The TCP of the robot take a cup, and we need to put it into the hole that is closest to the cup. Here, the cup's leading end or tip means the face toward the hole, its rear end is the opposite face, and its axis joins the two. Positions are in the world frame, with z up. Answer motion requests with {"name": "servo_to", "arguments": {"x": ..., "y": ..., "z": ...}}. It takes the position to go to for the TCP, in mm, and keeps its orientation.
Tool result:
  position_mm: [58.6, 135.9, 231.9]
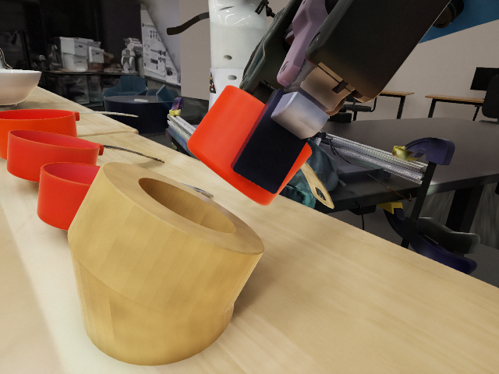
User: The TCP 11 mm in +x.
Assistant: {"name": "servo_to", "arguments": {"x": 69.6, "y": 135.9, "z": 231.9}}
